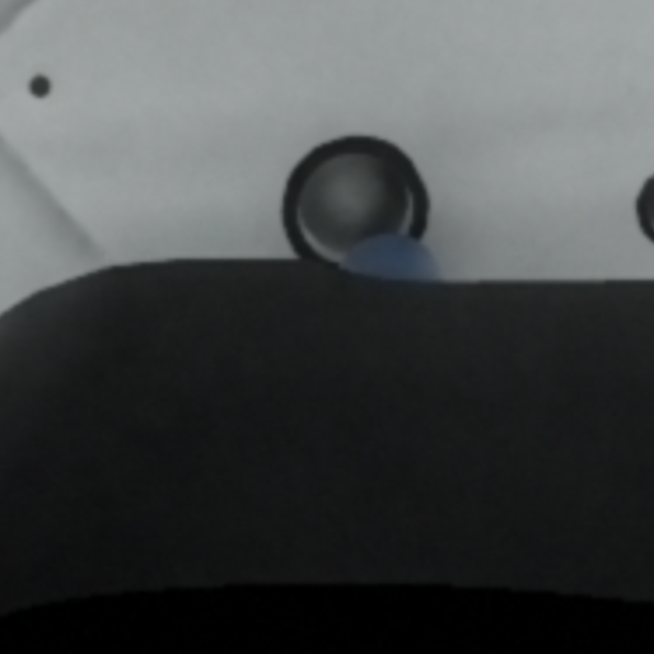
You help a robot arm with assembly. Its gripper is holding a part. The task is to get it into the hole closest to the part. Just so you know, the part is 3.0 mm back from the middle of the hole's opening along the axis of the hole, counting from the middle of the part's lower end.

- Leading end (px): (389, 285)
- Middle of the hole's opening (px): (355, 210)
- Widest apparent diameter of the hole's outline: 116 px
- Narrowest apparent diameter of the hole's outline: 112 px
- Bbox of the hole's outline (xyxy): [297, 153, 412, 266]
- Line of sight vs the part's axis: 16 degrees
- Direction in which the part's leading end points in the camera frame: [-0.09, -0.21, 0.97]
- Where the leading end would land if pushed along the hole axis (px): (388, 280)

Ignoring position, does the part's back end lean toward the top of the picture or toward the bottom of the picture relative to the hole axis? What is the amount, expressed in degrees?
Unclear from this view: probably between 12 degrees up and 25 degrees down. I'd look again from closer, or from another side.

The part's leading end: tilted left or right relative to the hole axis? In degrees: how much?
Unclear from this view: probably between 16 degrees left and 22 degrees right. A closer look or another angle would help.

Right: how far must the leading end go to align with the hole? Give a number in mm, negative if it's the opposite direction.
-4.9

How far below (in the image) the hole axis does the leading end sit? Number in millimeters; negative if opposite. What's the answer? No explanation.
10.8

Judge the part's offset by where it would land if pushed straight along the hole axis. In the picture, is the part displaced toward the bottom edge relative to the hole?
Yes
